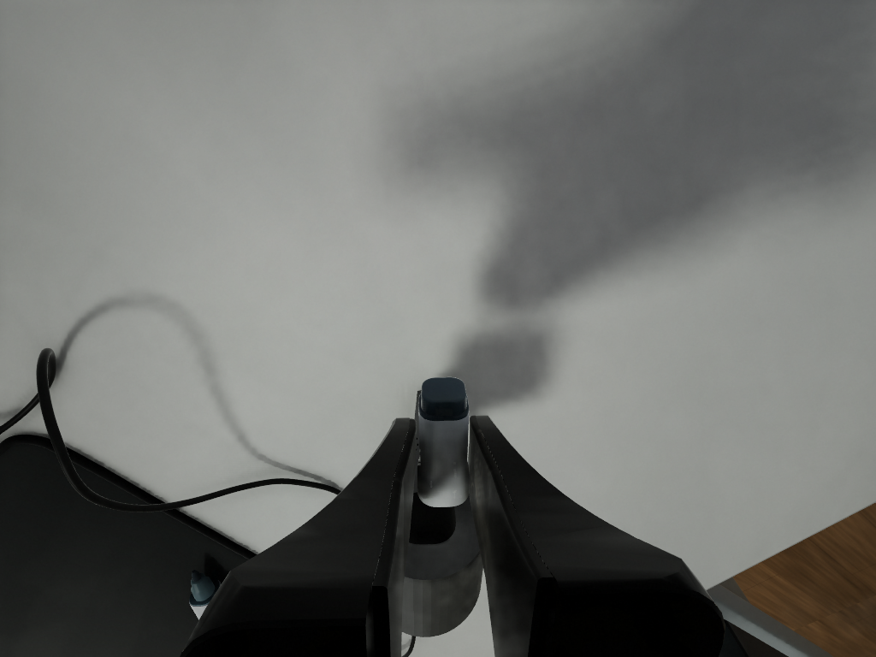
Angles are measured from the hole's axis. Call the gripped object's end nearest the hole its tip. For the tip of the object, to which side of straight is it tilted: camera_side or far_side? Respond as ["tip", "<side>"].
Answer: ["tip", "camera_side"]
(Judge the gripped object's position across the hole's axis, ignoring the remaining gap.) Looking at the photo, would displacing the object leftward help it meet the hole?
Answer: Yes
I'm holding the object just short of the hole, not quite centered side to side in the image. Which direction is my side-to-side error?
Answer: Rightward.
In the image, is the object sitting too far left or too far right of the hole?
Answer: Right
